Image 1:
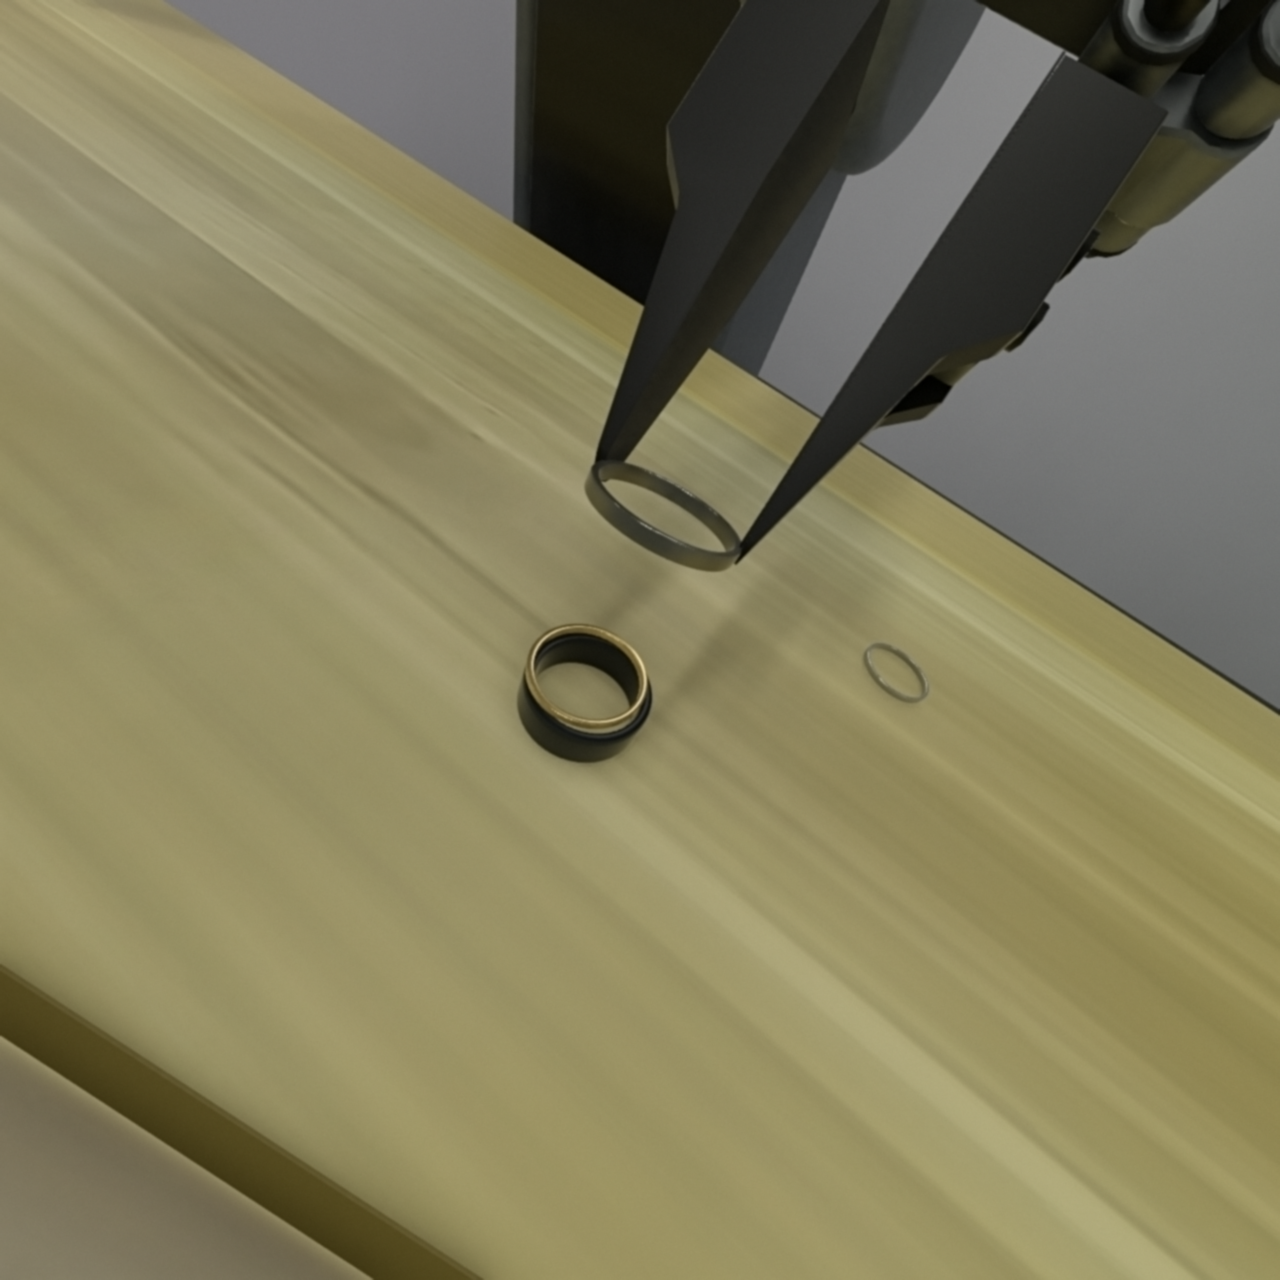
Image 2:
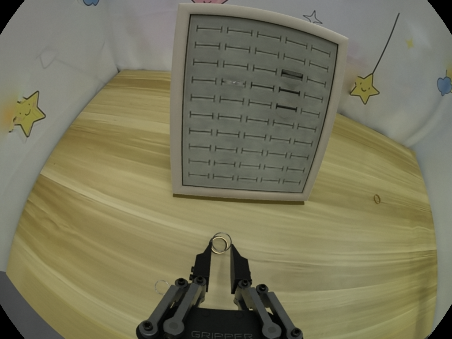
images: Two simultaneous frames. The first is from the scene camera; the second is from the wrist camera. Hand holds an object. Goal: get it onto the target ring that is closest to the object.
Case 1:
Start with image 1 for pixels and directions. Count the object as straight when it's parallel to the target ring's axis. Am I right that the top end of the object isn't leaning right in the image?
No
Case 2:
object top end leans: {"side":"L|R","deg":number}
{"side":"R","deg":3.7}
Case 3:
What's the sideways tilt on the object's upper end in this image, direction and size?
Right, 3.7°
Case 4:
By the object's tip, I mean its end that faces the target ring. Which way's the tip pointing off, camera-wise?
Toward the camera.
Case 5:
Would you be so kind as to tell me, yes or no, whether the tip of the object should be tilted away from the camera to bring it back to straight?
Yes
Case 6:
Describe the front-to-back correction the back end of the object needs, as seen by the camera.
Leaning toward the camera
